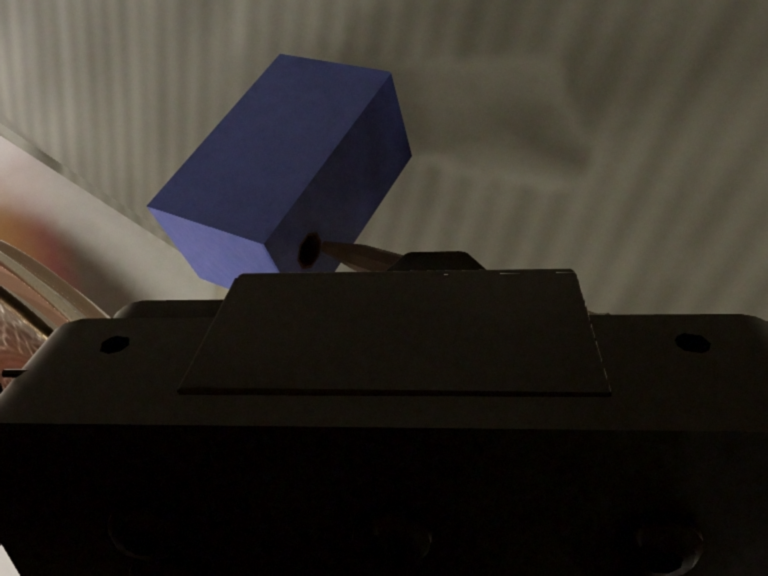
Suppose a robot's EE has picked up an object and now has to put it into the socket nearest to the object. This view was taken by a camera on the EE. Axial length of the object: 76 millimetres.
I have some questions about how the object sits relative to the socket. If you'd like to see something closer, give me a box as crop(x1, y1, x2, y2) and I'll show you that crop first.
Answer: crop(300, 170, 430, 300)
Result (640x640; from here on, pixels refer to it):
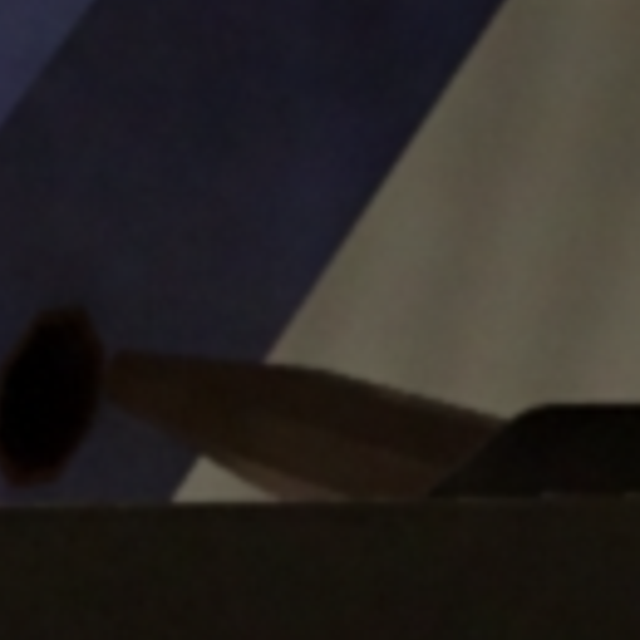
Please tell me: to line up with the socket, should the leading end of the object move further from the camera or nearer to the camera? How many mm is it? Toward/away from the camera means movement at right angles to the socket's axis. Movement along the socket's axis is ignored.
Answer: nearer, 2 mm
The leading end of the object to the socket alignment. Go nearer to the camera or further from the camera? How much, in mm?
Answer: nearer, 2 mm
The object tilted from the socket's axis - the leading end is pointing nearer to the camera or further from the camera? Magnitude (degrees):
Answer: further, 6°
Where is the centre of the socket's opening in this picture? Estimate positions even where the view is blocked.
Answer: (47,397)
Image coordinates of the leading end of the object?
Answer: (117,374)
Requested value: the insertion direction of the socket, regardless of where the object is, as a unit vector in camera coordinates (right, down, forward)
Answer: [-0.85, -0.28, 0.44]
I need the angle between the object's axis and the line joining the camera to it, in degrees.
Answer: 52°
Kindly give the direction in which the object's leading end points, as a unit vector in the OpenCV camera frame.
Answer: [-0.80, -0.27, 0.54]
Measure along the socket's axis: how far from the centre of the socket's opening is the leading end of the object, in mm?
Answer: 2 mm
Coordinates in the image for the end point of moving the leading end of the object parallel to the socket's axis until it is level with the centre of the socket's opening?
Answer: (80,363)
